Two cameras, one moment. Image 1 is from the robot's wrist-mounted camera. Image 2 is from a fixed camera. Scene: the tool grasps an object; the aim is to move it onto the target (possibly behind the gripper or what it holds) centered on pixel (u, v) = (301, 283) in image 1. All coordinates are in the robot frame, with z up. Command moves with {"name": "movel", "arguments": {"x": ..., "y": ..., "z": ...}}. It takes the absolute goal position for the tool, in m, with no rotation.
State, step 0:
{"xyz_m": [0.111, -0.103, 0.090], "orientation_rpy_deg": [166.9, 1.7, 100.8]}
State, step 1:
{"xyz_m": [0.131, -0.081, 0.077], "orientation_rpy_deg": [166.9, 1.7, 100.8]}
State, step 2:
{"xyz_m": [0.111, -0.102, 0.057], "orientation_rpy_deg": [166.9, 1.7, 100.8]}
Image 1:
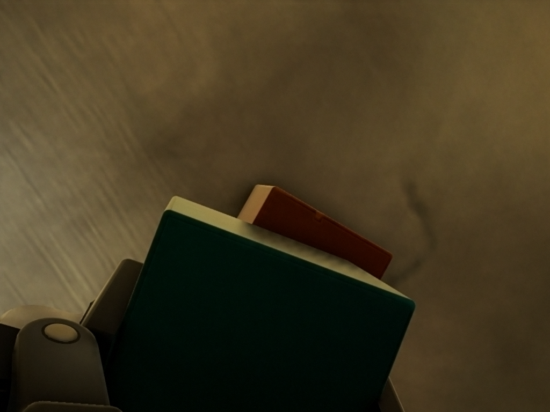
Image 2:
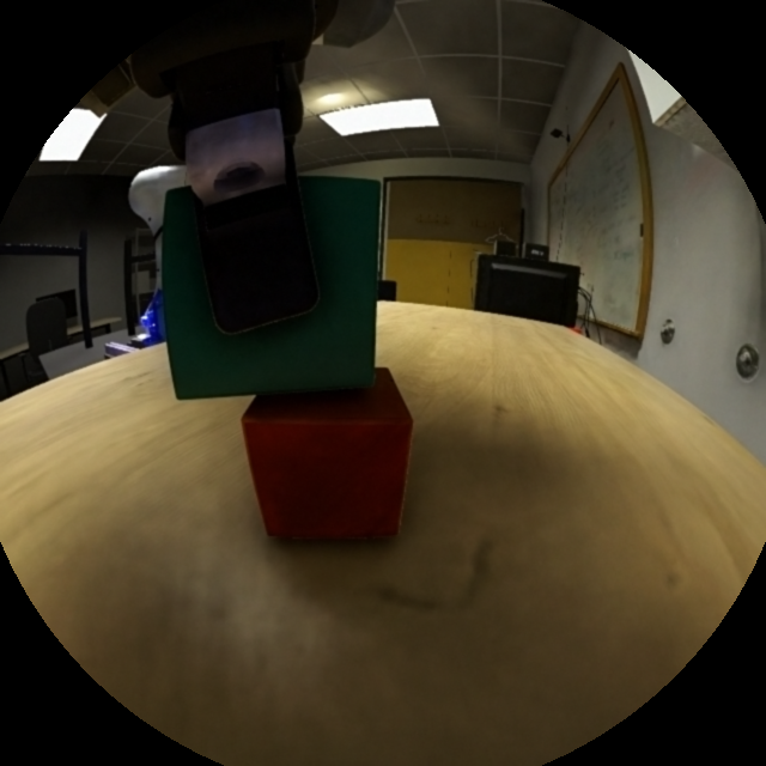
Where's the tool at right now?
[0.111, -0.102, 0.057]
